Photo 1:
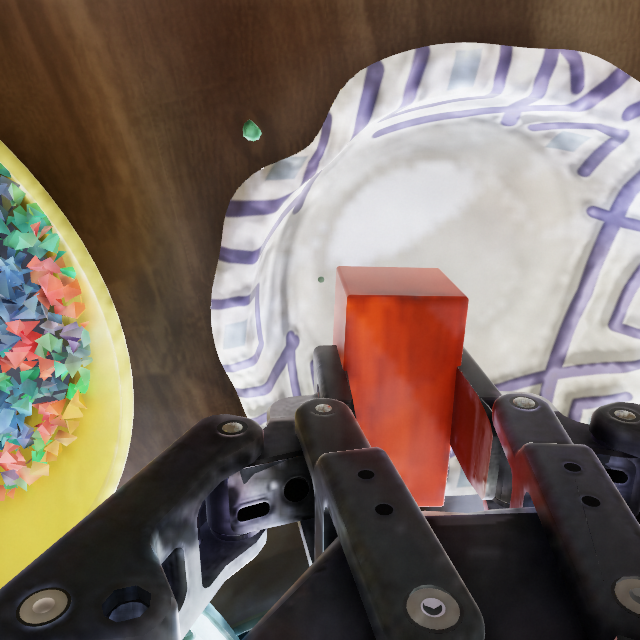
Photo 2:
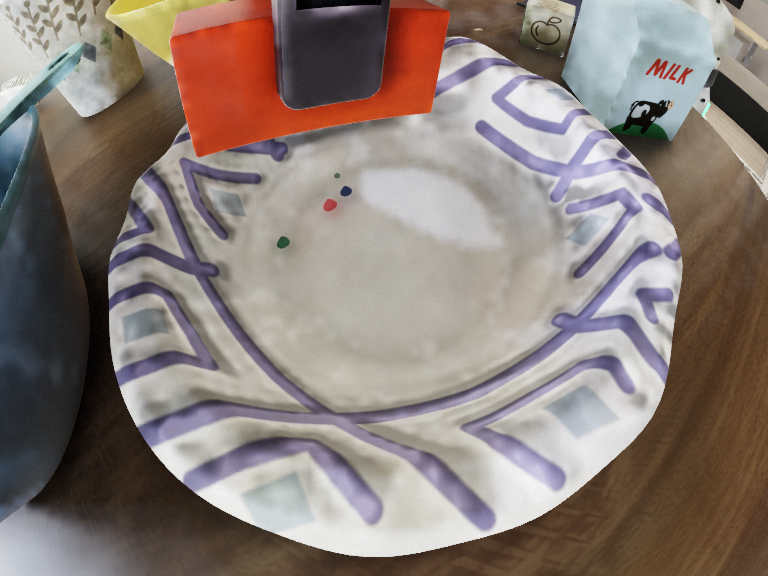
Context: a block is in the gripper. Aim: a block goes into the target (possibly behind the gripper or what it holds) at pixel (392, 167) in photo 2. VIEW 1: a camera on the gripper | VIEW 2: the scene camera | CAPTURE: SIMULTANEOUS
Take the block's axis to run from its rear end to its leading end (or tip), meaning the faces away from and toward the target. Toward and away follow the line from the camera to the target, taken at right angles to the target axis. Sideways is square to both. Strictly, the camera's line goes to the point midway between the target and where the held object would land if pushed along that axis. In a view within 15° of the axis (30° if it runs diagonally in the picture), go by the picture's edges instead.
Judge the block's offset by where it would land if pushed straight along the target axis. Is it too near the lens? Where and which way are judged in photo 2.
No

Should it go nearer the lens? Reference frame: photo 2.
Yes

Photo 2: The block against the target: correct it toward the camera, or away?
toward the camera

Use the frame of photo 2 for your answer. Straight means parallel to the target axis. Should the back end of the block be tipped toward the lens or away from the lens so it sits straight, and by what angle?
Toward the lens, 7°

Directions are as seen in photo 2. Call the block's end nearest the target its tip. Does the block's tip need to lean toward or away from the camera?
It needs to lean away from the camera.

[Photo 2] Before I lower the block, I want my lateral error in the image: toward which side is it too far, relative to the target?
The left.

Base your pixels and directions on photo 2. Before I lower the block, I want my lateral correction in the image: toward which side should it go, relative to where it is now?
The right.

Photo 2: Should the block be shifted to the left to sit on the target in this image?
No

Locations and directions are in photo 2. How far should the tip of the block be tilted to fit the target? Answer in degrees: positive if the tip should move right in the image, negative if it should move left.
+9°

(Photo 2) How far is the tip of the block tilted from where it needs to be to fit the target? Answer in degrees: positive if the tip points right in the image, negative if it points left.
-9°
